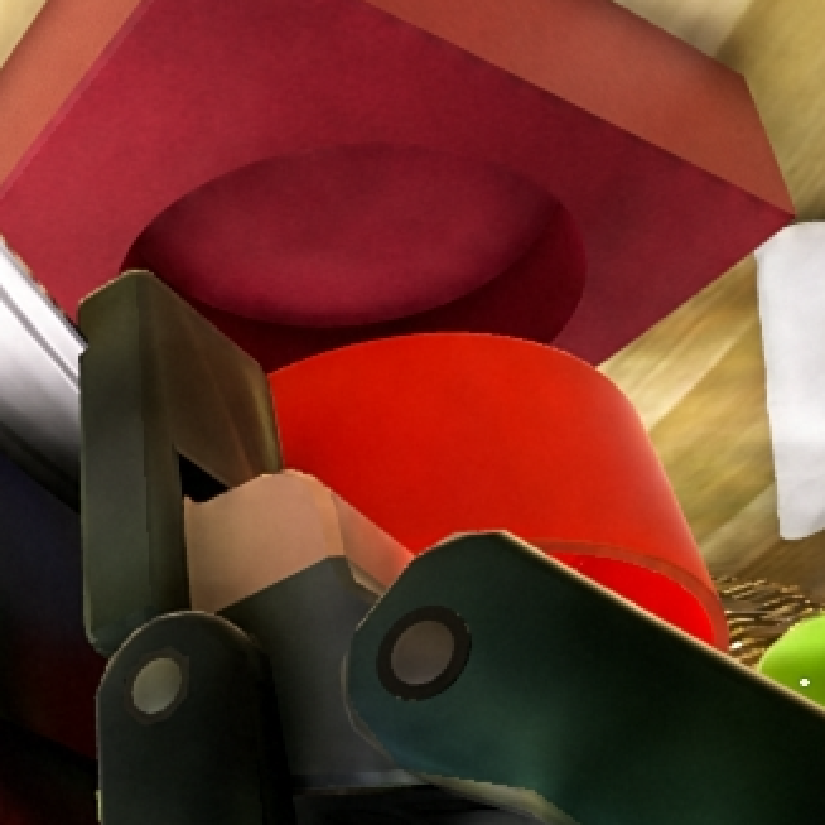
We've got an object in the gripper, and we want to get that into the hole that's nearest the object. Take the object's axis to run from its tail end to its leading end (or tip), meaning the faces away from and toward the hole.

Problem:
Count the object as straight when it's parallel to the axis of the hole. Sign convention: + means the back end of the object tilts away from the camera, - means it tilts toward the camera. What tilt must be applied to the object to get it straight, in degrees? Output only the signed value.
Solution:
+11
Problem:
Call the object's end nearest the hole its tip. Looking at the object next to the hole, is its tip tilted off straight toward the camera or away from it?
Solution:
Its tip is tilted off away from the camera.
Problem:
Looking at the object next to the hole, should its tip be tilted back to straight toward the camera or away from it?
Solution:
Its tip should be tilted back toward the camera.
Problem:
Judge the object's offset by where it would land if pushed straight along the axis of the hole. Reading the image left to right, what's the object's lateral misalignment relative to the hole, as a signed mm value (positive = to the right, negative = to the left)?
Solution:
+3.9 mm
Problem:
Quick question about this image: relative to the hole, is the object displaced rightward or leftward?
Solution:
It's displaced rightward.
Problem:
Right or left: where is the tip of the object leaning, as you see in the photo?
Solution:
left
